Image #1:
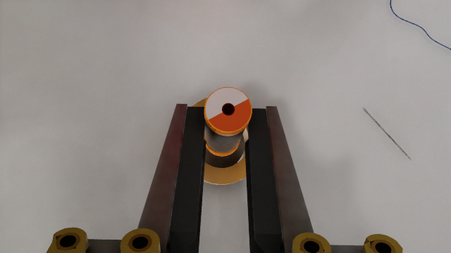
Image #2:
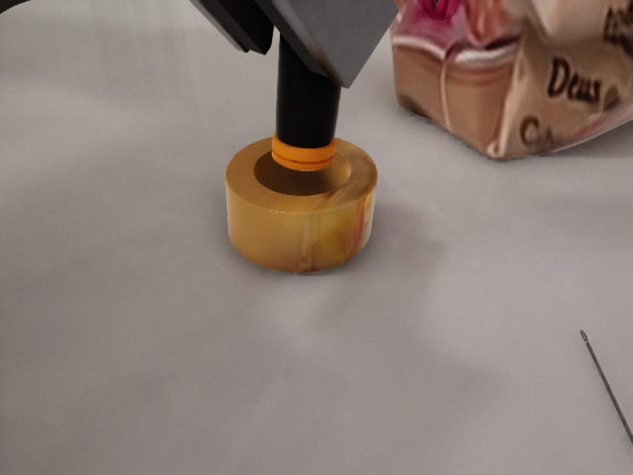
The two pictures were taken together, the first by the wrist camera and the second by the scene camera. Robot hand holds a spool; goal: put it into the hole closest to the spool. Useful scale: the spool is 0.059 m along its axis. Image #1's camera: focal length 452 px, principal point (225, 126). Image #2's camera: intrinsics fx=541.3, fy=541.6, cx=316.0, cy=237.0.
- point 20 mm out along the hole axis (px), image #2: (303, 103)
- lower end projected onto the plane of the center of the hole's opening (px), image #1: (221, 139)
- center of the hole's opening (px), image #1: (221, 139)
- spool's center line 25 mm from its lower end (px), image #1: (224, 128)
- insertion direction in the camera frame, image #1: [-0.06, 0.12, 0.99]
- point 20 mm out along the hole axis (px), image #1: (223, 135)

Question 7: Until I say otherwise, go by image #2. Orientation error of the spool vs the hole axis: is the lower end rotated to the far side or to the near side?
near side

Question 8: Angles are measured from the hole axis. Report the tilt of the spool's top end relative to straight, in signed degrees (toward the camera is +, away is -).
-4°
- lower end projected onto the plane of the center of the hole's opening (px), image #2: (302, 169)
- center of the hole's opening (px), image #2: (302, 168)
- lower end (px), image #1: (221, 138)
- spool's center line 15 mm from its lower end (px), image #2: (307, 106)
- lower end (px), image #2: (302, 157)

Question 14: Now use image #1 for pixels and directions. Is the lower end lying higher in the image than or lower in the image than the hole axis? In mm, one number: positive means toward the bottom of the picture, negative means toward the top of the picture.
0

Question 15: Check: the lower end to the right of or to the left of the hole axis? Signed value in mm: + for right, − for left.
0
